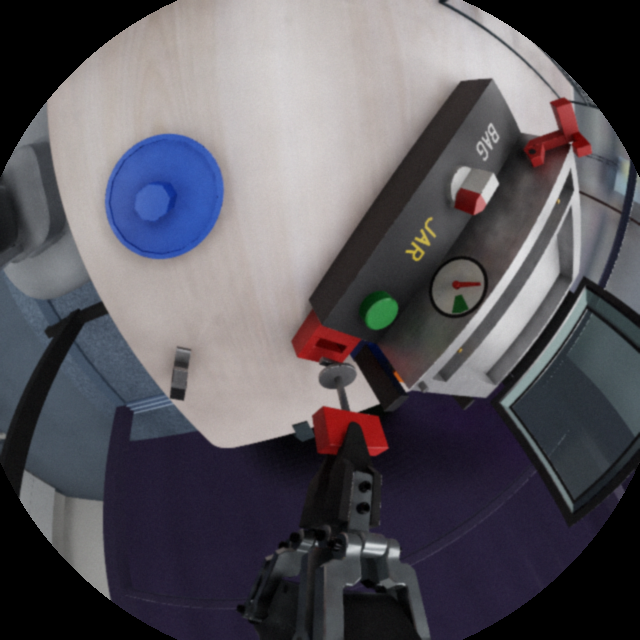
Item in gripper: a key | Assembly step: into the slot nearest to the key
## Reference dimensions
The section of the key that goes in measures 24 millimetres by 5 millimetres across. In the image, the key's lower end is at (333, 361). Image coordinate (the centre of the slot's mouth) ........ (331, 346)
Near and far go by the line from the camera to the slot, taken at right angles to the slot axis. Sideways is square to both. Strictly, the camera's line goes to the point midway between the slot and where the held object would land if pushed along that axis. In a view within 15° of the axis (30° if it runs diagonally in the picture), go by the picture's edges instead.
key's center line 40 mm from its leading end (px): (345, 410)
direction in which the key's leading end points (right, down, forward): [-0.14, -0.62, 0.77]
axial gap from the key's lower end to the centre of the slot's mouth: 15 mm
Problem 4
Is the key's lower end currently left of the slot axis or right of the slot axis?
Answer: left
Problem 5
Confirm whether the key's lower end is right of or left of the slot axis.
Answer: left
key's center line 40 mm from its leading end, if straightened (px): (356, 406)
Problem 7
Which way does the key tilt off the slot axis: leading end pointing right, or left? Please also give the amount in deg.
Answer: right, 10°
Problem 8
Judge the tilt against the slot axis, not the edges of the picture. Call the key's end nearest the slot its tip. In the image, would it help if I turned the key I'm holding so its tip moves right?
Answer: No
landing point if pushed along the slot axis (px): (327, 348)
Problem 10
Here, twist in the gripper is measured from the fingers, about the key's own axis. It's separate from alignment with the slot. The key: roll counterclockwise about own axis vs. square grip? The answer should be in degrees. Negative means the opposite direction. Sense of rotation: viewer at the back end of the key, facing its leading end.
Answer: -6
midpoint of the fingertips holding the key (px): (349, 425)
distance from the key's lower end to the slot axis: 4 mm
